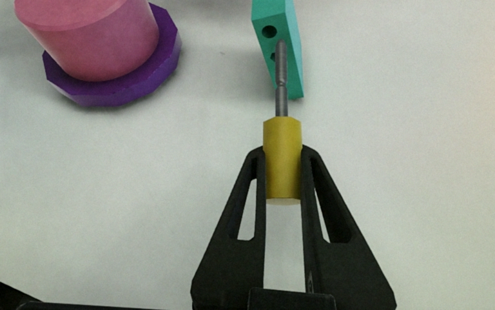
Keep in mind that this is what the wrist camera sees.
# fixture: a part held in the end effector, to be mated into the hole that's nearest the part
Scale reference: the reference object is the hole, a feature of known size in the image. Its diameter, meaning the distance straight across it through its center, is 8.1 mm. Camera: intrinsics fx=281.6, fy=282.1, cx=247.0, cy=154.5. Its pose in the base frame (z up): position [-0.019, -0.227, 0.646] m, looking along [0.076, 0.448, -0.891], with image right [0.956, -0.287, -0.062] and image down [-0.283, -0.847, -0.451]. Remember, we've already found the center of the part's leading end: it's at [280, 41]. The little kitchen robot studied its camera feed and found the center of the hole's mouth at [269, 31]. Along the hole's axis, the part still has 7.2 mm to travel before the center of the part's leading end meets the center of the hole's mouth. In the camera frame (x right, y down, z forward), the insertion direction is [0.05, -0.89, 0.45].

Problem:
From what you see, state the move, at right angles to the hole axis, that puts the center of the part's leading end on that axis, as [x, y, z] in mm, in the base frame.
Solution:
[-5.7, 2.0, -0.3]
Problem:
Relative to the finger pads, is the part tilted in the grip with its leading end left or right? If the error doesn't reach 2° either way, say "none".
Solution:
none
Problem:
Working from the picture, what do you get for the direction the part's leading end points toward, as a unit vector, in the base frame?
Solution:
[0.32, 0.94, 0.12]
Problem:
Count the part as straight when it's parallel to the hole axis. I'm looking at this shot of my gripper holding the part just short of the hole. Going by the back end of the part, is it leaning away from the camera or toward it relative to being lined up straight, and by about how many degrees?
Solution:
Away from the camera, 7°
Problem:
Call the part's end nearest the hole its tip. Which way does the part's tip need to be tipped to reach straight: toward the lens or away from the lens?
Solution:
Away from the lens, by 7°.
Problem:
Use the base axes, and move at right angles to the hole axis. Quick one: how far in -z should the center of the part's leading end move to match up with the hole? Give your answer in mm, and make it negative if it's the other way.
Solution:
0.3
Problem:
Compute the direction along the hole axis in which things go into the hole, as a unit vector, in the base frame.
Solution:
[0.33, 0.94, 0.00]
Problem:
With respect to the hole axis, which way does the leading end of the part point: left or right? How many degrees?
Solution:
0°
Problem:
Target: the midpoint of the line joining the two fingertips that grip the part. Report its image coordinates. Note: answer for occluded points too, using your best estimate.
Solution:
[282, 156]
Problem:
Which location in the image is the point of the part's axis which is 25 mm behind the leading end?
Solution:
[281, 82]
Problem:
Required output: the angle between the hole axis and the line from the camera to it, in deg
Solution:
40
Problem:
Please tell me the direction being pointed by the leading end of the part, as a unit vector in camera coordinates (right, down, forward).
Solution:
[0.03, -0.94, 0.33]
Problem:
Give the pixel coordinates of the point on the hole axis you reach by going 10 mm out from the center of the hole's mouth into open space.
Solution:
[269, 45]
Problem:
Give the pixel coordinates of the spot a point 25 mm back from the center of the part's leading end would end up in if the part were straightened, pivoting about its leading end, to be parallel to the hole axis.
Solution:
[281, 78]
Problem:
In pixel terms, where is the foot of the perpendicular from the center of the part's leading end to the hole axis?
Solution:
[269, 41]
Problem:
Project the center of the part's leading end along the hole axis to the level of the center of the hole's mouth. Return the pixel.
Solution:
[280, 31]
